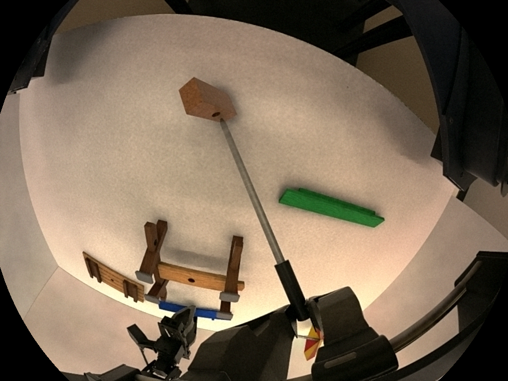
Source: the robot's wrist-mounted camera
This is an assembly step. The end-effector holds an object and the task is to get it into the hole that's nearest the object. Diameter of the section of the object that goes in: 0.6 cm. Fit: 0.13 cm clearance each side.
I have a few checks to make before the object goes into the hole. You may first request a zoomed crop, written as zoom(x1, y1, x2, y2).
zoom(170, 80, 270, 180)
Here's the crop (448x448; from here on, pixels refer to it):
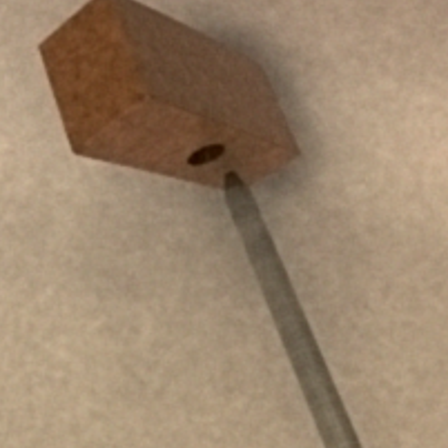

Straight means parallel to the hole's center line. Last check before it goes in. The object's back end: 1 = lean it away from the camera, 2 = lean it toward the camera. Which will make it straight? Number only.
1

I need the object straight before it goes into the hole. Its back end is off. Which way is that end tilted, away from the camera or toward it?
Toward the camera.

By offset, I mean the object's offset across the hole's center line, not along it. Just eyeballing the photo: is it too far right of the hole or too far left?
It's too far right.

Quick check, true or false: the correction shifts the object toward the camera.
True
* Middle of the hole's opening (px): (206, 154)
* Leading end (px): (229, 174)
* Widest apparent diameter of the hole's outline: 41 px
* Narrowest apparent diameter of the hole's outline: 17 px
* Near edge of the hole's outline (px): (202, 146)
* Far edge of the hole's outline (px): (209, 162)
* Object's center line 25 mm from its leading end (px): (263, 255)
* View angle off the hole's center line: 64°
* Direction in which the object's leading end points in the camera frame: [-0.37, -0.87, 0.34]
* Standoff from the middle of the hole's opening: 2 mm
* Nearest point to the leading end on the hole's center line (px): (209, 163)
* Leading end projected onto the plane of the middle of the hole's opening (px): (226, 166)
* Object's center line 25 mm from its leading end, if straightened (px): (270, 274)
